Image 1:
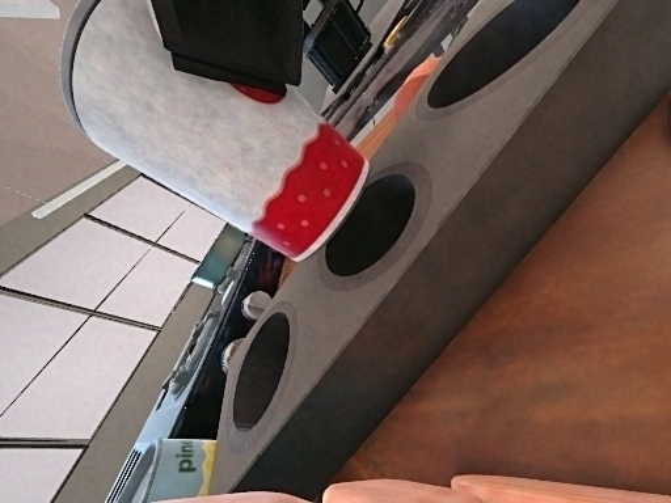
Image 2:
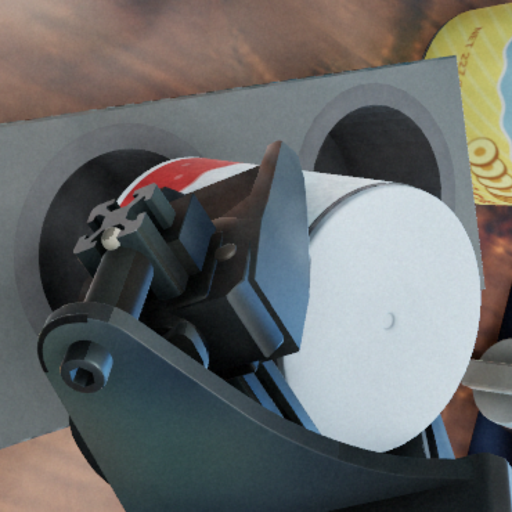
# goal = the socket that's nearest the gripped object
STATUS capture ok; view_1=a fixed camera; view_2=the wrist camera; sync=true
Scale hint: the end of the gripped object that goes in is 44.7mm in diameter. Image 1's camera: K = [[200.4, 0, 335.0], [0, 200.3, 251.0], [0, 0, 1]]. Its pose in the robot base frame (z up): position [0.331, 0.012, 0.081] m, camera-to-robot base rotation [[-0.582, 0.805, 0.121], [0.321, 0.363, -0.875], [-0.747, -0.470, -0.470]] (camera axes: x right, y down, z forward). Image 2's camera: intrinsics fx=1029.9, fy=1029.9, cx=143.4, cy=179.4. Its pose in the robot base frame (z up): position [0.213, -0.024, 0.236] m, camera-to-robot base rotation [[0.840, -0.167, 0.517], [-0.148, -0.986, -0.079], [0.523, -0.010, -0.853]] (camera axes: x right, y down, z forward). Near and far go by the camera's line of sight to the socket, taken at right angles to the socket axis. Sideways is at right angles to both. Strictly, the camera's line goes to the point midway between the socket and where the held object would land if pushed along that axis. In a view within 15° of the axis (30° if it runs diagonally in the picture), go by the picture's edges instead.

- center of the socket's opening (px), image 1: (362, 223)
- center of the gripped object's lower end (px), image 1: (328, 212)
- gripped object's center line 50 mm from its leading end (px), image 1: (190, 108)
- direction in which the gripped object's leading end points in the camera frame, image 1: [0.77, 0.52, 0.37]
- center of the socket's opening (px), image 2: (132, 252)
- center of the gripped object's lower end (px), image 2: (183, 260)
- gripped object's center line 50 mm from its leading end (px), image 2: (346, 308)
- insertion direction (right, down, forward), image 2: [-0.52, 0.01, 0.85]
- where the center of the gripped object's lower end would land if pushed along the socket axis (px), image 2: (149, 256)
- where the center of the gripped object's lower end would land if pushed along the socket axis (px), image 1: (354, 230)
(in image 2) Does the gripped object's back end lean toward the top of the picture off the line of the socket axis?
no
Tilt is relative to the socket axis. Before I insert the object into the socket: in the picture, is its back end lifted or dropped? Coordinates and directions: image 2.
Dropped
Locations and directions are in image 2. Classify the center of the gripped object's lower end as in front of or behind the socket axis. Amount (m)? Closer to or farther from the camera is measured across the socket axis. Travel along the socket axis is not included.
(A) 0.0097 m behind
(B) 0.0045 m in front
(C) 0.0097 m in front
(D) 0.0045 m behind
D
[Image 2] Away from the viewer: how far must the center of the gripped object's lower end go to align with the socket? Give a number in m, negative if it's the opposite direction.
-0.0045
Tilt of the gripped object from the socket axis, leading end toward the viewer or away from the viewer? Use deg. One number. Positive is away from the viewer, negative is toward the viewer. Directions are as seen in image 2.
-1
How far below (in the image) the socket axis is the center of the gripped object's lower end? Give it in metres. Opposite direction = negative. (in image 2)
0.0005
